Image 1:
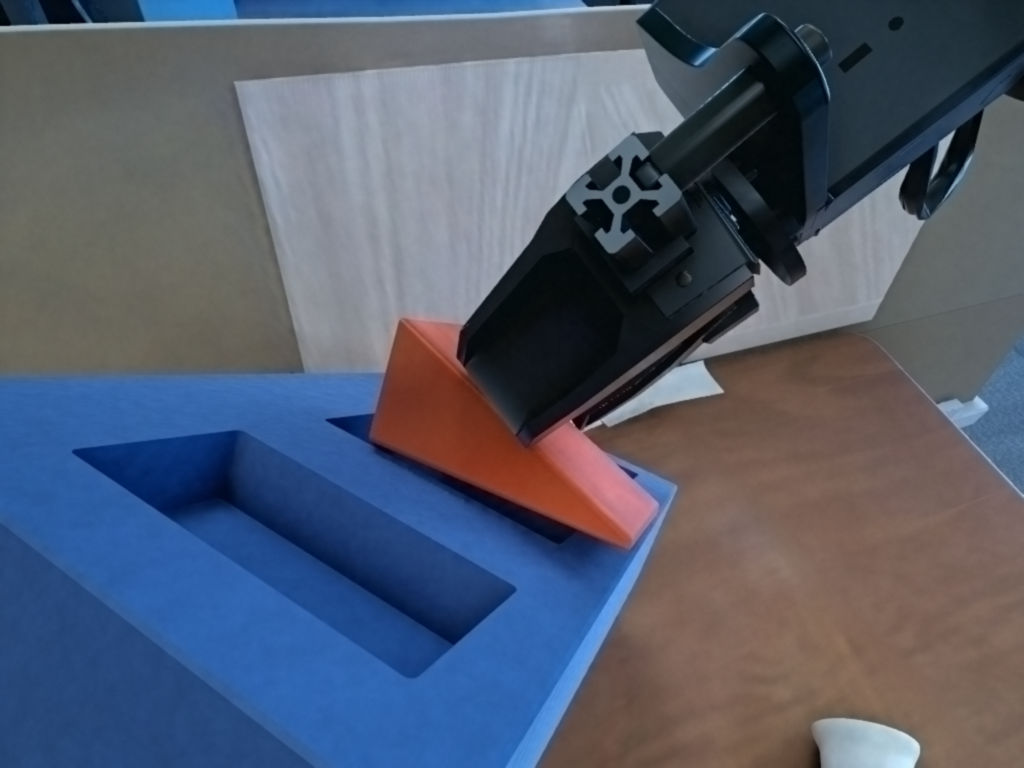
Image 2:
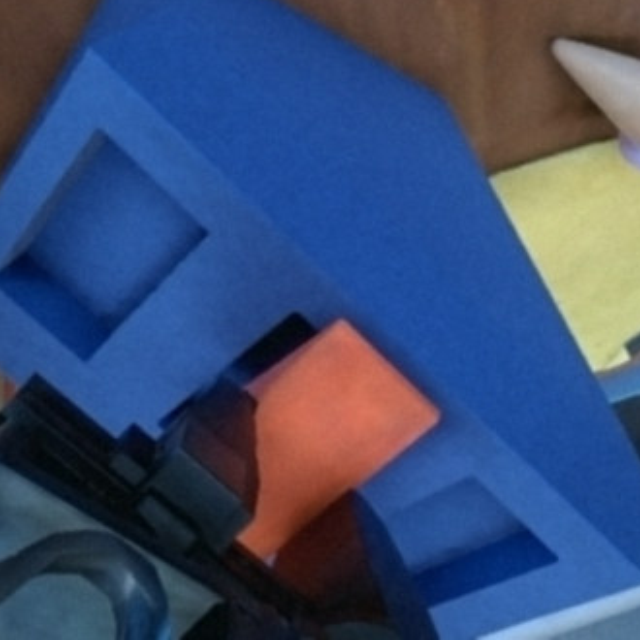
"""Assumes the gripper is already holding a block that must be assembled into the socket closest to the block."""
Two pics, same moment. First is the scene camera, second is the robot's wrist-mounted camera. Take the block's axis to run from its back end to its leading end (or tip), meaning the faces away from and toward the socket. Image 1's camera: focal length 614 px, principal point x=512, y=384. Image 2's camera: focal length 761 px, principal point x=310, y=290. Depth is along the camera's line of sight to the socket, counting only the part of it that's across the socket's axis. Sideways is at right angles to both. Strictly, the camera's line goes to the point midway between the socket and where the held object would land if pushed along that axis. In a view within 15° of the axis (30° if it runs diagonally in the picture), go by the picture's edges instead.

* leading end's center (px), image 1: x=515, y=479
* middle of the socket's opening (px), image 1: x=466, y=466
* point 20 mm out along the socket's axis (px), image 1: x=496, y=385
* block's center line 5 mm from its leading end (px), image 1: x=521, y=457
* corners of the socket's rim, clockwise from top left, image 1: x=322, y=419, x=397, y=410, x=599, y=511, x=562, y=546
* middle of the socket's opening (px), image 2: x=266, y=415
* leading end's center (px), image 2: x=308, y=416
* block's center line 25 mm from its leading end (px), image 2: x=263, y=505
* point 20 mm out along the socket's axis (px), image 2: x=232, y=476
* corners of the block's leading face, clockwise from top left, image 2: x=195, y=420, x=341, y=315, x=445, y=411, x=282, y=494
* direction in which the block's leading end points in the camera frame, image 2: [0.35, -0.58, 0.73]
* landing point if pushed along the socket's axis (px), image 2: x=314, y=404
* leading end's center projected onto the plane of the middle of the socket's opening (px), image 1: x=508, y=496
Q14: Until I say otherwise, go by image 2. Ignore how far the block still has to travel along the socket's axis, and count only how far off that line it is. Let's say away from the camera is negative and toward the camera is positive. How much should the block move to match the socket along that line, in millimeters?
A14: -10.8 mm
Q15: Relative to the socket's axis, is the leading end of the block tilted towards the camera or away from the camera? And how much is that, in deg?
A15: towards, 5 deg
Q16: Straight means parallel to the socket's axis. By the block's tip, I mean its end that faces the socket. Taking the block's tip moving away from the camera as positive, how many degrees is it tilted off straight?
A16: -5°
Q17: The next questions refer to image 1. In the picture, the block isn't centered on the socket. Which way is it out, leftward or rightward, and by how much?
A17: Rightward, 11.0 mm
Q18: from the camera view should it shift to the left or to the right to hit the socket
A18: to the left
